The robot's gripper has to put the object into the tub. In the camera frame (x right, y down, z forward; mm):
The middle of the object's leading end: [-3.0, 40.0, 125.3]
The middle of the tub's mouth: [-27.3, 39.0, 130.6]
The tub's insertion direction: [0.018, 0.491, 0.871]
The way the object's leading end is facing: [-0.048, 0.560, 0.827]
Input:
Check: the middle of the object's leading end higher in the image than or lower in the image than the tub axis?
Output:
Lower
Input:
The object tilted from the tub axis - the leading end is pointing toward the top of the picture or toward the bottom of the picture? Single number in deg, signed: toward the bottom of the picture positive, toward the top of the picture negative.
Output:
5
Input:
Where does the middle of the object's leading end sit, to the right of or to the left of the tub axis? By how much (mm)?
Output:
Right, 24.4 mm
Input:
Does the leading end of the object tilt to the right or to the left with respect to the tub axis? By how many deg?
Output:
Left, 4 degrees
